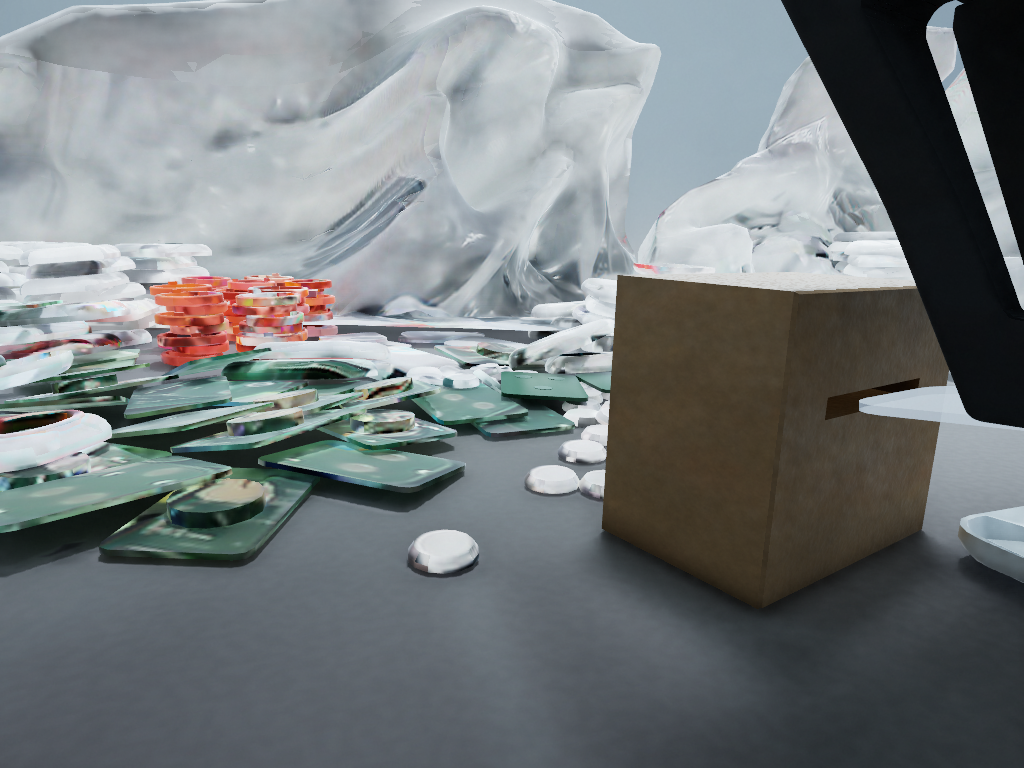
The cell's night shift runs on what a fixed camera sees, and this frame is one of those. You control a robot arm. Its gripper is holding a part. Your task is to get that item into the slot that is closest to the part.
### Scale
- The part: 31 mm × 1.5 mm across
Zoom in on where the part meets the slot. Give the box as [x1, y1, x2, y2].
[740, 300, 970, 530]
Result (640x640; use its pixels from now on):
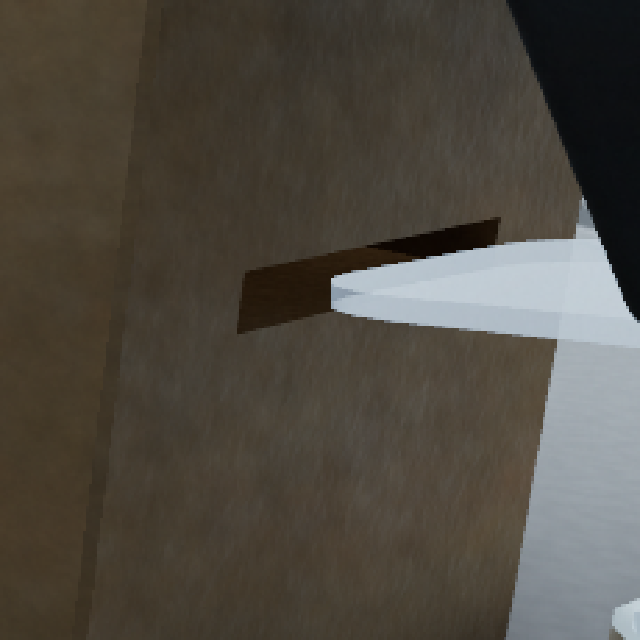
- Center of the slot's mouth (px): (378,271)
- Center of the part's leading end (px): (426,269)
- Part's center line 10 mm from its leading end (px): (586,282)
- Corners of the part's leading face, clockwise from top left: (309,280), (531,238), (531,260), (309,303)
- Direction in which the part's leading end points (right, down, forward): [-0.51, -0.06, 0.86]
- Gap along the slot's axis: 0.15 cm
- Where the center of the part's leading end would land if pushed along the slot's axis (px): (402,265)
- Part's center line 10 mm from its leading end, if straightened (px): (591,303)
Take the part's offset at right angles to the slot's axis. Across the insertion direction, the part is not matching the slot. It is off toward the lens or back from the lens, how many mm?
Back from the lens, 3.2 mm.
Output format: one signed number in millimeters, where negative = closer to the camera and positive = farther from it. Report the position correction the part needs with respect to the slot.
-3.2
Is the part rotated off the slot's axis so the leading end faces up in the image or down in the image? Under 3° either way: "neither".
Down
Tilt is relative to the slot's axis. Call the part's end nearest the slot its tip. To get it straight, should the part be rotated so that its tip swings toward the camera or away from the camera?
Toward the camera
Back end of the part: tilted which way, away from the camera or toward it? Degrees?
Toward the camera, 7°
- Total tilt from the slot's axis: 10°
